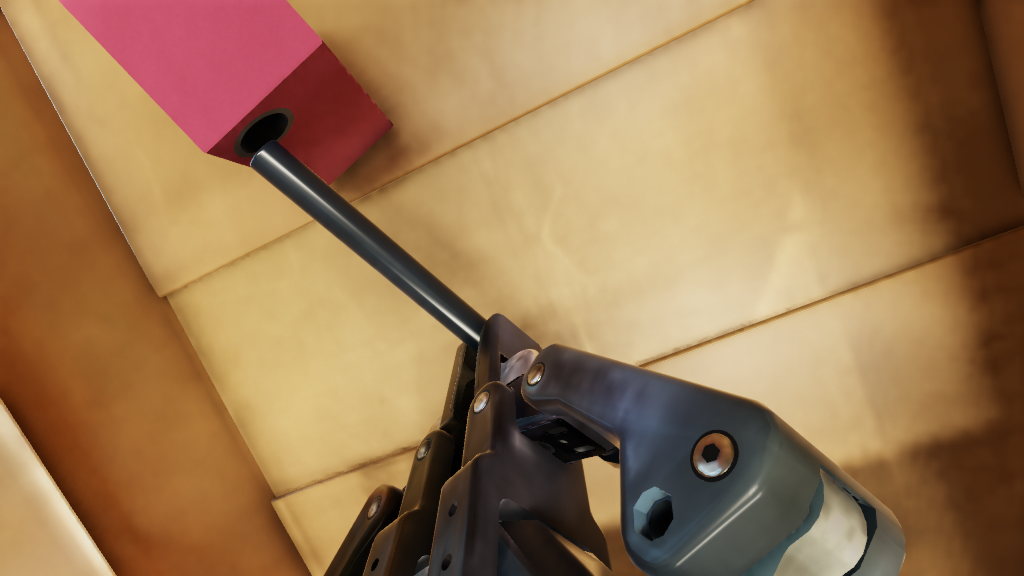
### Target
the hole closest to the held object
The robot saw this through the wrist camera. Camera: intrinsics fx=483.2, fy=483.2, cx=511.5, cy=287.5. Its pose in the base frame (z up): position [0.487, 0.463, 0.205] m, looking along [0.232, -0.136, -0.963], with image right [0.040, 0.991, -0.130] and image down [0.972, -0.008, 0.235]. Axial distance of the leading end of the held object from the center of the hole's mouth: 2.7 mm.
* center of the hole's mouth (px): [265, 133]
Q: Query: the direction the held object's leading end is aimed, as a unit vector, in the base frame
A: [-0.71, -0.68, 0.19]
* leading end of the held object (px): [262, 153]
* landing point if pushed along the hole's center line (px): [255, 145]
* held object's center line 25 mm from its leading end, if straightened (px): [328, 222]
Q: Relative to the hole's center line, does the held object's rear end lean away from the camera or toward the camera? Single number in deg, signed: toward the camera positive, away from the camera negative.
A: -8.6
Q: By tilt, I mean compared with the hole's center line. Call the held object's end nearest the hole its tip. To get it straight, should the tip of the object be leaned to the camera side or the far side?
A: Lean it 8.6° to the far side.
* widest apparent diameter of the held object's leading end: 37 px
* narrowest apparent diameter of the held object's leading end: 11 px
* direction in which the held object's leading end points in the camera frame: [-0.72, -0.64, -0.25]
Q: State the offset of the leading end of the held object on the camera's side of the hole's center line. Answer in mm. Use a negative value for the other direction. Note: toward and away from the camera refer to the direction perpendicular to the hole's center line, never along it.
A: -2.2
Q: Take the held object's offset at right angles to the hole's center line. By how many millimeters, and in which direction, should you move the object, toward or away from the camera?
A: 2.2 mm toward the camera
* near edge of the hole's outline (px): [255, 122]
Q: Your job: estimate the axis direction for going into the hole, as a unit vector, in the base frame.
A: [-0.76, -0.65, 0.00]
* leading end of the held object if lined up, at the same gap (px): [272, 141]
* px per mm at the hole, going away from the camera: 1.8
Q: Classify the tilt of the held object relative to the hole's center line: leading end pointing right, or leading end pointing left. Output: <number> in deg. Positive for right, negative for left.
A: -7.3
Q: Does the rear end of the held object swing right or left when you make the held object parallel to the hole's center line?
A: left
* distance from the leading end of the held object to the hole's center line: 4.5 mm
